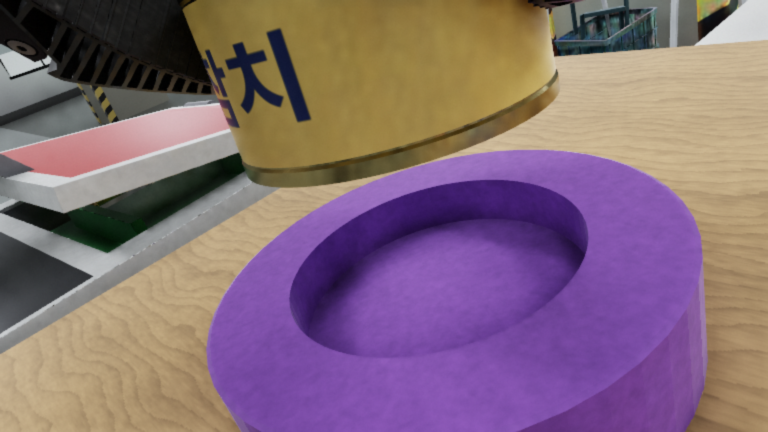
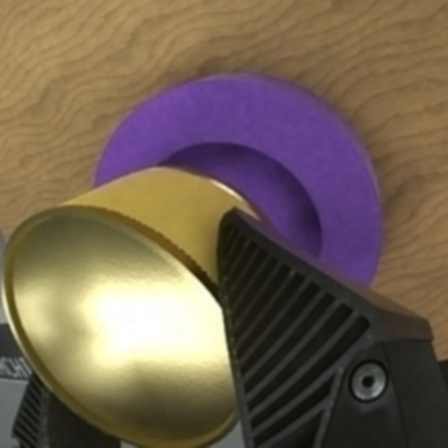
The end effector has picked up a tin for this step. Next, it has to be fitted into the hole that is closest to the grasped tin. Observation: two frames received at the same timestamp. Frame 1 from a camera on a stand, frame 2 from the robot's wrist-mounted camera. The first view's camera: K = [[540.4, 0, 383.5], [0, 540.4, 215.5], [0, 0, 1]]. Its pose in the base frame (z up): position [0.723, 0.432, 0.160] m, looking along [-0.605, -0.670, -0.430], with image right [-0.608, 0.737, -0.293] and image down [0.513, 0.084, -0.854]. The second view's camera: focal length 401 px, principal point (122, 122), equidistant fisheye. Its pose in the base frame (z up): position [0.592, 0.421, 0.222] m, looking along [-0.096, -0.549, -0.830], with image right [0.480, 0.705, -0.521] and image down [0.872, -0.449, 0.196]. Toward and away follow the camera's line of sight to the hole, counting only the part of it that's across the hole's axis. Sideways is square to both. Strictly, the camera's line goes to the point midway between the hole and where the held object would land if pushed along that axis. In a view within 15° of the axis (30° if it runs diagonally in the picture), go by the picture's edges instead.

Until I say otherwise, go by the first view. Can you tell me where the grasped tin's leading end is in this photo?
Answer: (397, 121)
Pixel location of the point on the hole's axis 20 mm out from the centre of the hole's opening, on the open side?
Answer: (409, 182)
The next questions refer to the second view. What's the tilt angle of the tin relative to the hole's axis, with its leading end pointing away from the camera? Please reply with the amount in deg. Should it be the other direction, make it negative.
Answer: 0
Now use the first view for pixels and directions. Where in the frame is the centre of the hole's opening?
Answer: (430, 250)
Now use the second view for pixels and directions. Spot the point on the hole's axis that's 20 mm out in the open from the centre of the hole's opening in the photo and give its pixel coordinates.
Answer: (203, 264)
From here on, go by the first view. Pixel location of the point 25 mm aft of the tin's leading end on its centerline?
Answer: (367, 13)
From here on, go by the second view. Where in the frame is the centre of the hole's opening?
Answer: (222, 239)
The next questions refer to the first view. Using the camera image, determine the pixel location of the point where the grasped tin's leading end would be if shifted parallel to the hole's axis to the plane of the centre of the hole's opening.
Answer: (434, 242)
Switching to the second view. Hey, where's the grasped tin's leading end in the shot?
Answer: (178, 278)
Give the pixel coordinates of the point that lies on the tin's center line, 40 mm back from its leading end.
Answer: (101, 349)
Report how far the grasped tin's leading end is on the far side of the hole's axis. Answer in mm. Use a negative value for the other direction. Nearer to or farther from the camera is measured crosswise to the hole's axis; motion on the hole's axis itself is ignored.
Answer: -1
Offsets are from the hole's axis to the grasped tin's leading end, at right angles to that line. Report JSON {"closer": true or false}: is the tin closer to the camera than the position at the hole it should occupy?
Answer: {"closer": true}
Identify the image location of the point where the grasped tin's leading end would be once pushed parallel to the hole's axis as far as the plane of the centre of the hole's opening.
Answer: (215, 232)
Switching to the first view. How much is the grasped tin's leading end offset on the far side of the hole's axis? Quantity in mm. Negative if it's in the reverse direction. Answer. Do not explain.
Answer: 3
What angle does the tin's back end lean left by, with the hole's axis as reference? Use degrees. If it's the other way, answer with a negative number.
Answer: -1
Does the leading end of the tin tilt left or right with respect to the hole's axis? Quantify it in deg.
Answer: Left, 1°
